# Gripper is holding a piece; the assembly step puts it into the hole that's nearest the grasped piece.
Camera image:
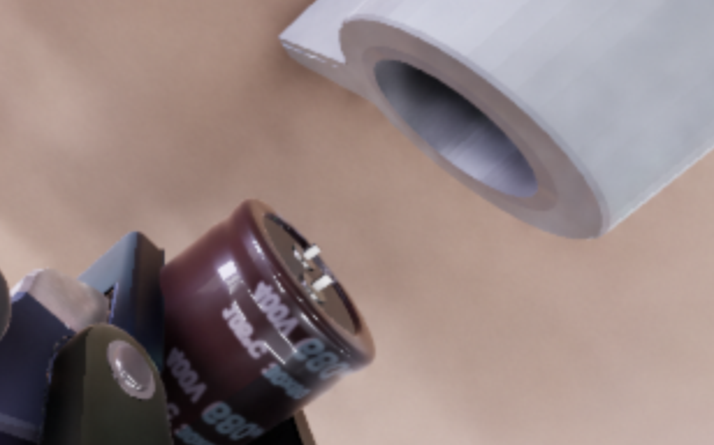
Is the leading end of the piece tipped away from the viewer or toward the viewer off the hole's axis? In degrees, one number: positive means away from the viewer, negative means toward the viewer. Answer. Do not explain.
-7

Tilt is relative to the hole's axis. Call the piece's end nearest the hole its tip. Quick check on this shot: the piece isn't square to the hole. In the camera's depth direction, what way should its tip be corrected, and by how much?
Away from the camera, 7°

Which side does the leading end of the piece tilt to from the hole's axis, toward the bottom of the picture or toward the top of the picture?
Down

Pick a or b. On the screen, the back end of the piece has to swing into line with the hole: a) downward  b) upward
a

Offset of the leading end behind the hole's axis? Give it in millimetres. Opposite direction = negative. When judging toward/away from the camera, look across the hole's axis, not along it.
-7.1

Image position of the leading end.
[323, 260]

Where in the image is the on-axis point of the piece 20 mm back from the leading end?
[229, 330]

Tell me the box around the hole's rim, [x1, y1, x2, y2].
[374, 59, 537, 197]

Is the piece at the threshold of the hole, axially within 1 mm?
No

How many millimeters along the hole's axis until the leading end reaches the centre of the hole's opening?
29.3 mm

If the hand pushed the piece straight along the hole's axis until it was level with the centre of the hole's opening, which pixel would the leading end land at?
[472, 130]
